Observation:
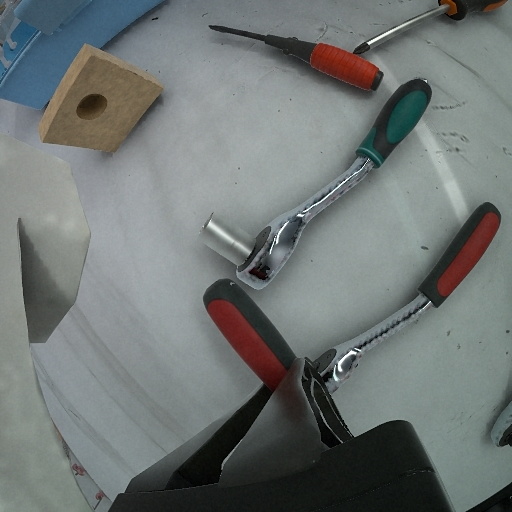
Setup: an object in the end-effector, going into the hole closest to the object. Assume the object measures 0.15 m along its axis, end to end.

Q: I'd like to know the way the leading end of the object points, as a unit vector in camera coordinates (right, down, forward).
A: [-0.59, -0.80, 0.08]
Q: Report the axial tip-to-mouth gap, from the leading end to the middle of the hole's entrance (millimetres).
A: 130.6 mm
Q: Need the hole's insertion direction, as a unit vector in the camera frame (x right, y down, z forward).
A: [-0.58, -0.81, 0.10]
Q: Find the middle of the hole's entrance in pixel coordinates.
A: (91, 107)
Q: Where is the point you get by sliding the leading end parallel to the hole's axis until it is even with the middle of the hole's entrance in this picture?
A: (101, 101)
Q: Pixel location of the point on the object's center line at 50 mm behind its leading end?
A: (283, 376)
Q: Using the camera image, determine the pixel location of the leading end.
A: (213, 284)
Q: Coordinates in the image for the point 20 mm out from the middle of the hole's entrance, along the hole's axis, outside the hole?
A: (100, 125)
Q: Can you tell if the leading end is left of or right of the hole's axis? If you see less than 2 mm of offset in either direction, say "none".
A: right
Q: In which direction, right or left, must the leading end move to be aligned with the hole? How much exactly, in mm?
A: left, 6.8 mm
